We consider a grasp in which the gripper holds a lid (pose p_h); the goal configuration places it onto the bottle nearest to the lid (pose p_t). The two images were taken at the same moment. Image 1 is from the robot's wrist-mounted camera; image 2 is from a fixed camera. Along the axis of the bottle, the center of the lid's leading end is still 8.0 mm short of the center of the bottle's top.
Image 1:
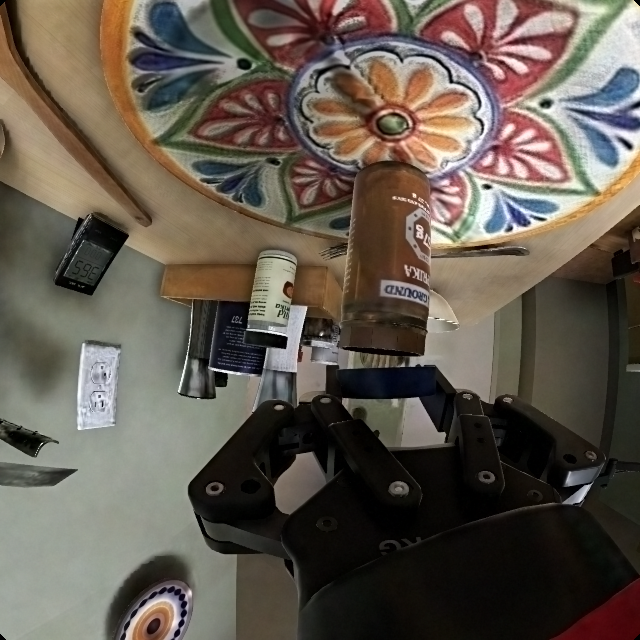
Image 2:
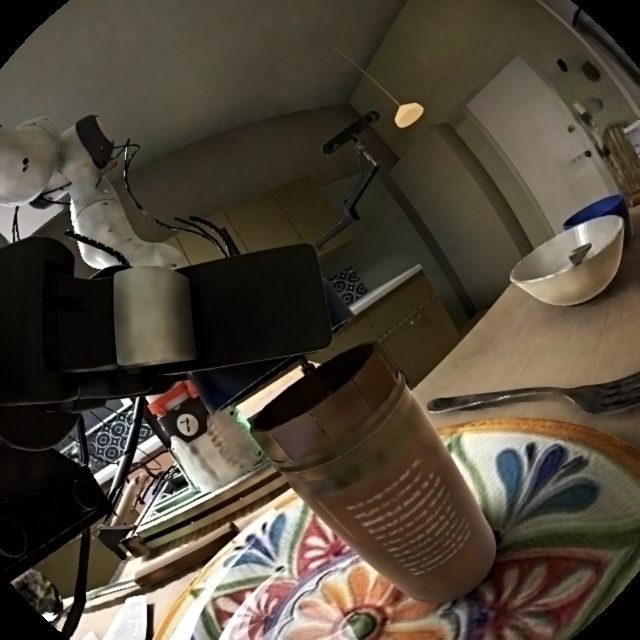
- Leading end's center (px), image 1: (386, 368)
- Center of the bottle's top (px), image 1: (381, 352)
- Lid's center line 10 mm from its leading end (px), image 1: (386, 388)
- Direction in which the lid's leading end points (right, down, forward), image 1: [0.00, -0.98, 0.18]
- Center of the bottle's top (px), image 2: (311, 383)
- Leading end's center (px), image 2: (284, 367)
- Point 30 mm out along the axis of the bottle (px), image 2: (254, 295)
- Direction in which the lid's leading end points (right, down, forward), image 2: [0.58, 0.81, -0.10]
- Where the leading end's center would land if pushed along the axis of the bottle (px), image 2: (299, 389)
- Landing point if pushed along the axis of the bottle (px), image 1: (387, 352)
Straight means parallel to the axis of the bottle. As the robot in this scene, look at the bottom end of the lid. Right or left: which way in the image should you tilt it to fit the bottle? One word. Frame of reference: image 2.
left
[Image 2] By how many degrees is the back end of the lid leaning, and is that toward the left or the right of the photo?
2°, toward the left.
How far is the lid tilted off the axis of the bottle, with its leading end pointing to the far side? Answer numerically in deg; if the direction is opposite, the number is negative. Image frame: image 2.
-7
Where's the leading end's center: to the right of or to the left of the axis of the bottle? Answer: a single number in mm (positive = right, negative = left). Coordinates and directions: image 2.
-4
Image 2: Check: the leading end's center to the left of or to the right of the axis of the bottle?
Left
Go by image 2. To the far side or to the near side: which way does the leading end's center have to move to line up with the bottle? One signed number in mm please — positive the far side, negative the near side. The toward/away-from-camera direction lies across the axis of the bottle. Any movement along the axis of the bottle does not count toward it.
-3
